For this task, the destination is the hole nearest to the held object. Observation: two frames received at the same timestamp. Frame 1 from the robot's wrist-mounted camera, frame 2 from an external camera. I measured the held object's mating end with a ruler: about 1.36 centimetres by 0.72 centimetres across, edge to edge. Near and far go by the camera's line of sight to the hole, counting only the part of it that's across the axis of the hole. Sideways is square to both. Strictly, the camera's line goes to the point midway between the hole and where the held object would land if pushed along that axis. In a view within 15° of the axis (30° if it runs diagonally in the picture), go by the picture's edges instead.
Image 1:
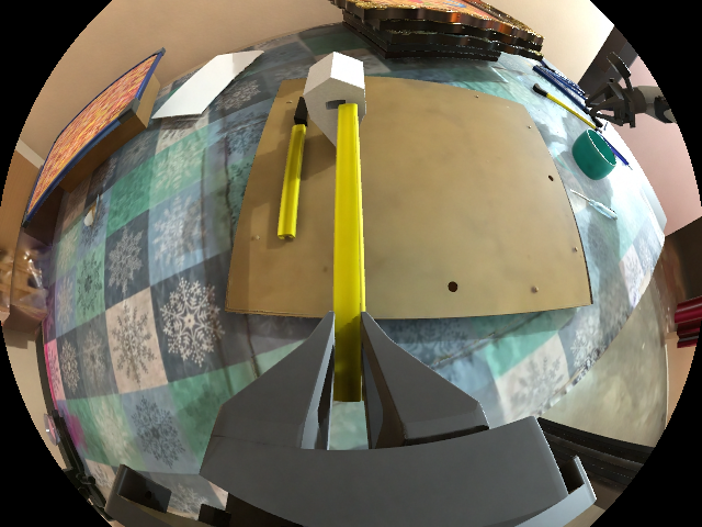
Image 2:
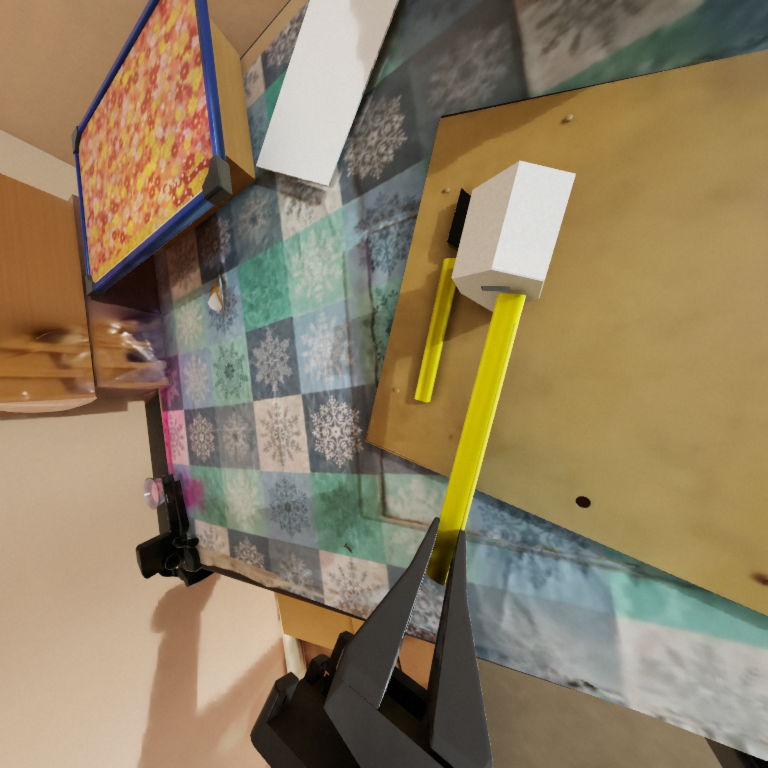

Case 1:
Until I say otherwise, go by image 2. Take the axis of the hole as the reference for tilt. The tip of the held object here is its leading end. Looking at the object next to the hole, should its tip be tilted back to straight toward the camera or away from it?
Its tip should be tilted back away from the camera.
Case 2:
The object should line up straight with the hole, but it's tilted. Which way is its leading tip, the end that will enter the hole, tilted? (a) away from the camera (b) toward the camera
b
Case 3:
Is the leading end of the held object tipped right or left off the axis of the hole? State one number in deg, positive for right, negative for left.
-1
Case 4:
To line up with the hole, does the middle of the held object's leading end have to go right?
no
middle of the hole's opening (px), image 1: (335, 104)
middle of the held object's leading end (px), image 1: (347, 107)
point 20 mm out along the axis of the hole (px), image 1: (334, 121)
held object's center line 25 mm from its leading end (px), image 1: (347, 130)
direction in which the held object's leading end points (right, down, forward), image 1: [0.00, -0.97, 0.24]
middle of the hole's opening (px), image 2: (495, 288)
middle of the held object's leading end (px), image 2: (511, 295)
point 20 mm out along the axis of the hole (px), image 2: (485, 326)
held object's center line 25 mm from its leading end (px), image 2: (498, 343)
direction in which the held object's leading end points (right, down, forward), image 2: [0.18, -0.97, -0.17]
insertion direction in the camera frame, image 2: [0.21, -0.97, -0.13]
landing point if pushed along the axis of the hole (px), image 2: (512, 290)
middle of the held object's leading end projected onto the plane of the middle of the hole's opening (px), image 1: (347, 104)
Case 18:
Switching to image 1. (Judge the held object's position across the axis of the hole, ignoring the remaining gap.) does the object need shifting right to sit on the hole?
no
